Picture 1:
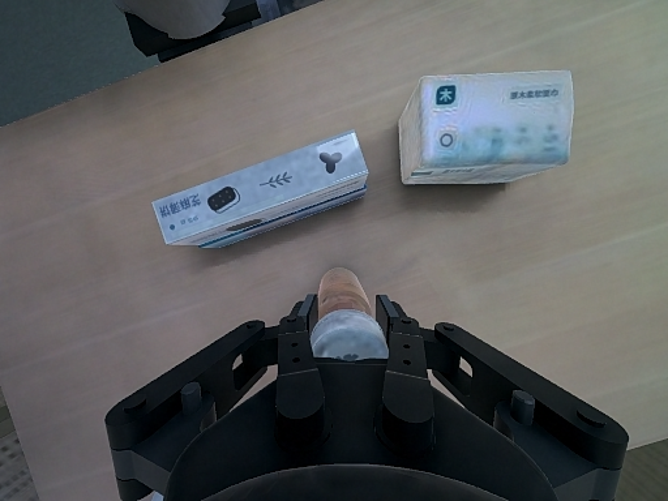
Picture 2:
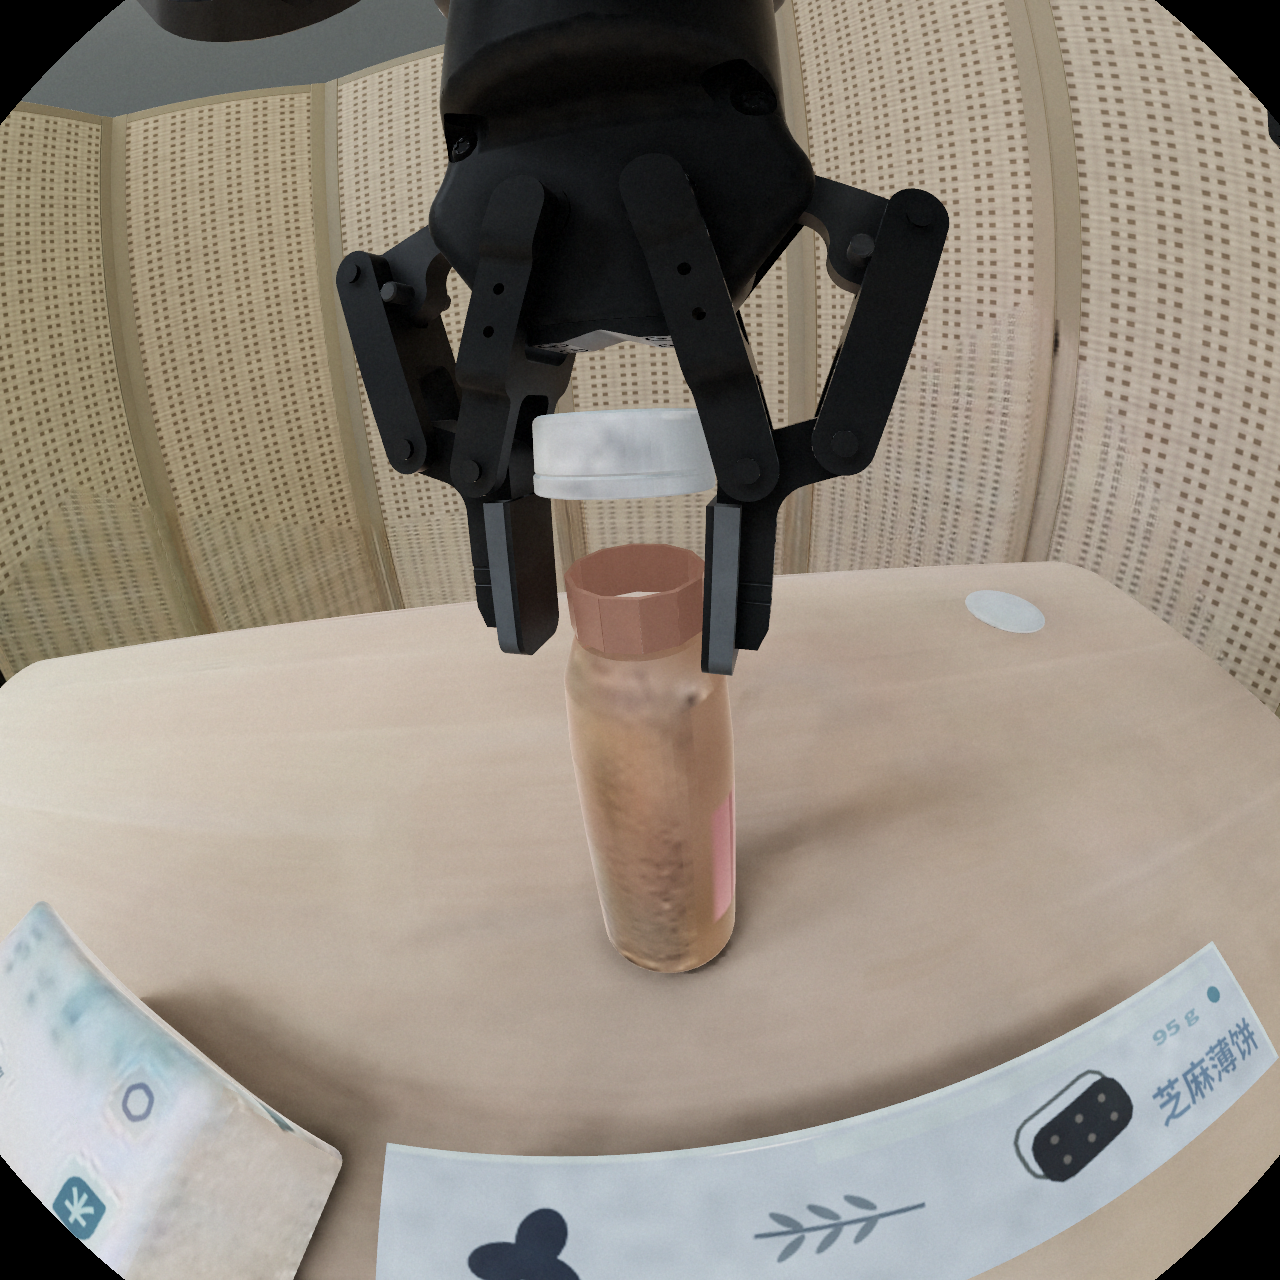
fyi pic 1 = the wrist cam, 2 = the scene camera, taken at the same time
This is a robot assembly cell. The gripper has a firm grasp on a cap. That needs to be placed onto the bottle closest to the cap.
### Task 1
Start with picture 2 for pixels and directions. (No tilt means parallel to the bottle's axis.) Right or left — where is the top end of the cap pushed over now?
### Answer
It is pushed over to the right.
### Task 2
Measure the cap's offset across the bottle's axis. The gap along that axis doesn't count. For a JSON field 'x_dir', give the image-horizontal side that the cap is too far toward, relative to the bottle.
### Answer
left
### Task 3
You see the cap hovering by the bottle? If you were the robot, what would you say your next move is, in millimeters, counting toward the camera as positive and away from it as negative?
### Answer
-3.0 mm
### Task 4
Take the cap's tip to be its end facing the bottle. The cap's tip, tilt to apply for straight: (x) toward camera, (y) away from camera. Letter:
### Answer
y
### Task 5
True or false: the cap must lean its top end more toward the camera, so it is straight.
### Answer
True
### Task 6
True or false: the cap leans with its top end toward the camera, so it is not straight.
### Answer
False
